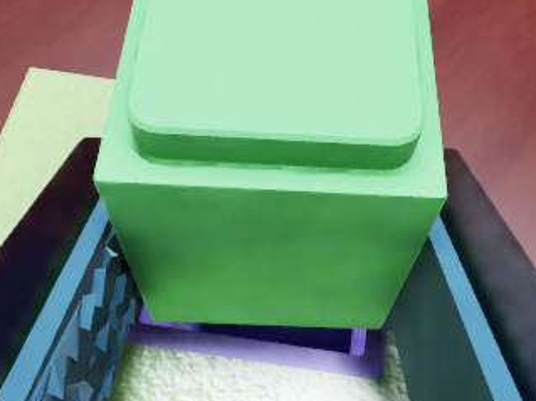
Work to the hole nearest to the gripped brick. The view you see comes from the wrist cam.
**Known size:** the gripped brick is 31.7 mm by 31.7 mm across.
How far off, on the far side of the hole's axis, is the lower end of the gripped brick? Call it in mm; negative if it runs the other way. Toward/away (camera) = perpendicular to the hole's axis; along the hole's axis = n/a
1
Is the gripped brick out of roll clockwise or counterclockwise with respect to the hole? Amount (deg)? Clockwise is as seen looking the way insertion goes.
Counterclockwise, 6.5°
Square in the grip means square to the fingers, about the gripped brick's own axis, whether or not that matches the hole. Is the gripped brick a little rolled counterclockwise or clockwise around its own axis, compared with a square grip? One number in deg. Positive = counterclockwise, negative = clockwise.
-1.5
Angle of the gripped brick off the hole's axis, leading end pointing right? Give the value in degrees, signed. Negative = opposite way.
-0.8
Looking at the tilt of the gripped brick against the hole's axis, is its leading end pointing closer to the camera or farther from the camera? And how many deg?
Closer, 2.8°
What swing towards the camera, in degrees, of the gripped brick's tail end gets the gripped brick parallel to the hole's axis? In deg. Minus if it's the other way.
2.8
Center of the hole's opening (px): (269, 234)
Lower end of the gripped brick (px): (272, 221)
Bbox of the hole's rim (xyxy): [138, 130, 382, 356]
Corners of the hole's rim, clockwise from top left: (190, 130), (382, 158), (363, 356), (138, 322)
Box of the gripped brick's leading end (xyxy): [150, 128, 381, 329]
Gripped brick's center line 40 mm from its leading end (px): (280, 43)
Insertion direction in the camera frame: [-0.06, 0.50, 0.86]
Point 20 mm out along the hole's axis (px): (270, 174)
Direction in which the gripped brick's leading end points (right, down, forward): [-0.07, 0.54, 0.84]
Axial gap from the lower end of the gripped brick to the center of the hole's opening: 4 mm
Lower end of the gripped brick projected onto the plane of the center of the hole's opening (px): (272, 230)
